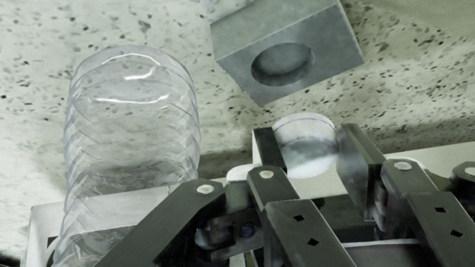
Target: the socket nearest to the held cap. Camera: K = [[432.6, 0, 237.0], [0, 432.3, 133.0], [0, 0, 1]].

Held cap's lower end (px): [300, 136]
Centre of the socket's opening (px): [282, 65]
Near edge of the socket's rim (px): [277, 44]
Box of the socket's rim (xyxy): [251, 42, 314, 86]
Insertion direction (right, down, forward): [-0.13, -0.84, 0.52]
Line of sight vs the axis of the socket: 51.0°
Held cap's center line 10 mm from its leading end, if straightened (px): [305, 158]

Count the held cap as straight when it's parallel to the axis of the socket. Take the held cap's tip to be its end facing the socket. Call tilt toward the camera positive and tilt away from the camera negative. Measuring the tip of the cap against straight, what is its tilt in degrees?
-11.5°

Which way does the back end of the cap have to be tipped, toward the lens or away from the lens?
Away from the lens
